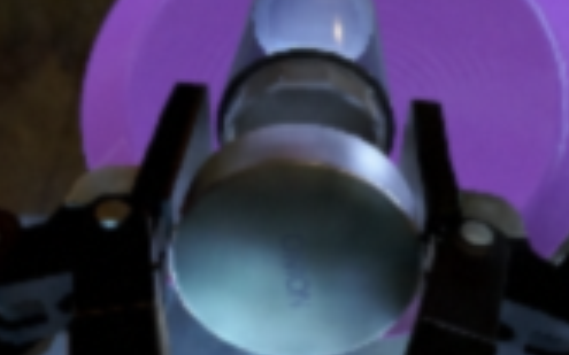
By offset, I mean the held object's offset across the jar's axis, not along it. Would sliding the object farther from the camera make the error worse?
No

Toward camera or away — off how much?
2.2 mm toward the camera.

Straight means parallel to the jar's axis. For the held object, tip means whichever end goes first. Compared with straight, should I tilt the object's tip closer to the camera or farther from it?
Closer to the camera.
